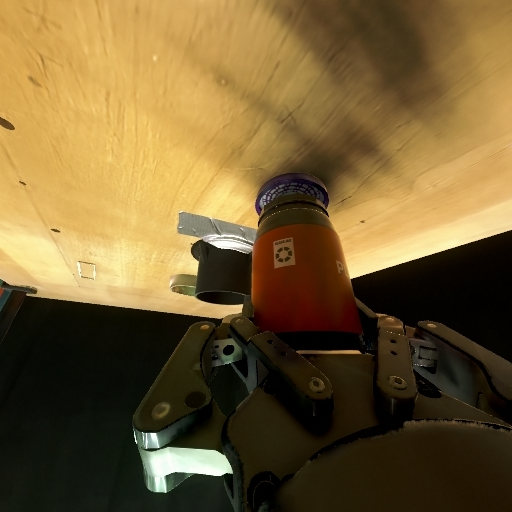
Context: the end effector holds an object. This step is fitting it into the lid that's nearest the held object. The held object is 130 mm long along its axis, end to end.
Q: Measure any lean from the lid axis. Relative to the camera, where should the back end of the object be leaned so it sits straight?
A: Away from the camera
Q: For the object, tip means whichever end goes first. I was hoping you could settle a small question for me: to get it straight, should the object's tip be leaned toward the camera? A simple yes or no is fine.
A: Yes
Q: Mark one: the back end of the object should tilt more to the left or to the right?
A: left
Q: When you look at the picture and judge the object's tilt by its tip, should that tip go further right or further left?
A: The tip should go further right.
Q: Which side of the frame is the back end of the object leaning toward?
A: Right
